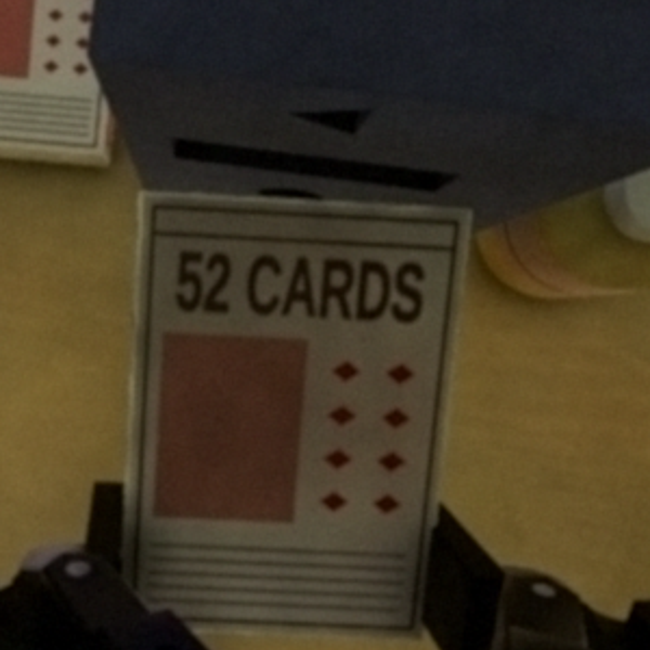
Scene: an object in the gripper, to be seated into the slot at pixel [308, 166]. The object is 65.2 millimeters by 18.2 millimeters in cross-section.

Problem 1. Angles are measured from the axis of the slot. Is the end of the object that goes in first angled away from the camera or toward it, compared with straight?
toward
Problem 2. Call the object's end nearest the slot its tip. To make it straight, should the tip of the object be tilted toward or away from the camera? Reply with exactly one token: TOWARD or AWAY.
AWAY
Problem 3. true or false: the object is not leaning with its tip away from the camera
true
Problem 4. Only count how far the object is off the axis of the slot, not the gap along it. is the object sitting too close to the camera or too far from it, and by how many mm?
too close to the camera, 27.6 mm
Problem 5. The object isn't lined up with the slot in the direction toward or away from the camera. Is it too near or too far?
Too near
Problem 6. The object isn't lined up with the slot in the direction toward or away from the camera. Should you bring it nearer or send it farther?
Farther
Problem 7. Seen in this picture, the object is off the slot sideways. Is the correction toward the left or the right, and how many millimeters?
Toward the right, 1.2 mm
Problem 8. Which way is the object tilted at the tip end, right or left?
Left
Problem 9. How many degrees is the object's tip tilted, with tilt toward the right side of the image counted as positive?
-5°
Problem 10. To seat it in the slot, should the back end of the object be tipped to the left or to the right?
left
